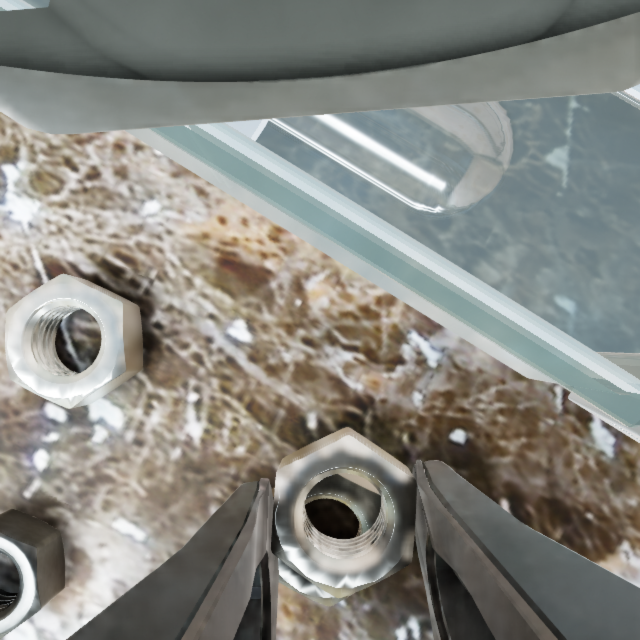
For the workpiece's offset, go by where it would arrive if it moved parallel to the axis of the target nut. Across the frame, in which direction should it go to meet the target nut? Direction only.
left

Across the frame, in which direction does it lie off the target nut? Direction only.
right

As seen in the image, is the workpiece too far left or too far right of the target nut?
Too far right

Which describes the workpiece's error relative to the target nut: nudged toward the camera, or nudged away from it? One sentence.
It's nudged toward the camera.

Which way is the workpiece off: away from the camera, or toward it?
toward

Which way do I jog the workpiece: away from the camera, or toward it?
away
